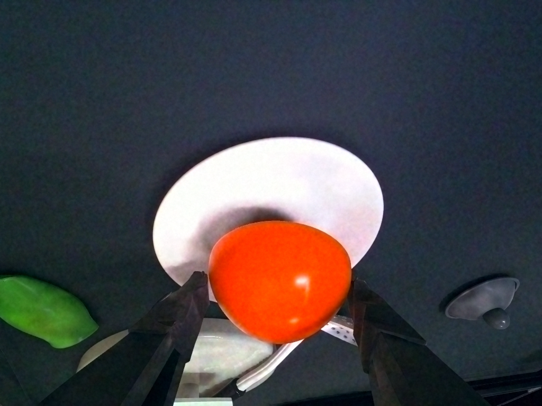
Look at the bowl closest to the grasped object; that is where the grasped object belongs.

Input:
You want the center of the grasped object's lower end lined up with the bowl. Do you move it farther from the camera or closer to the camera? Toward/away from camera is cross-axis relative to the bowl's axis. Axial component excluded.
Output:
Closer

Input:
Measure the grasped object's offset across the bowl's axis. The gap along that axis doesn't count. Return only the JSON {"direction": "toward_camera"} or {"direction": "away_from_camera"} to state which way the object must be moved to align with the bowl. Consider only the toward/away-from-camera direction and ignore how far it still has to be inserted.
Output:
{"direction": "toward_camera"}

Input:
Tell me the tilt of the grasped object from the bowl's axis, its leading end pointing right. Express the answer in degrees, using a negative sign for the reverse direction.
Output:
+14

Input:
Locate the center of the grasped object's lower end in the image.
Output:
[279, 269]

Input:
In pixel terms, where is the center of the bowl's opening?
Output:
[275, 242]

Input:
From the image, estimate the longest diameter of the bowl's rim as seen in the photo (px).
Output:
213

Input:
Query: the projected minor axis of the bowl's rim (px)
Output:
142

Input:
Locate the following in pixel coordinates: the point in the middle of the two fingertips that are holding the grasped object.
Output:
[278, 279]

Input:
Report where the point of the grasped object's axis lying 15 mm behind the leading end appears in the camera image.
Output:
[277, 302]

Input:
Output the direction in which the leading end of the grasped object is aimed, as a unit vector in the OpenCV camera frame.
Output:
[0.06, -0.65, 0.75]

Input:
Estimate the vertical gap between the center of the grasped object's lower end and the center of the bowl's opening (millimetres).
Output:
11.1

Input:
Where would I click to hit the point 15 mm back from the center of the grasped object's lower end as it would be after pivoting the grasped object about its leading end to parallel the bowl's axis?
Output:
[287, 301]

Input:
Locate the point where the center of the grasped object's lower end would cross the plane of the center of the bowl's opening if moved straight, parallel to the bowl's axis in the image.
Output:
[274, 248]
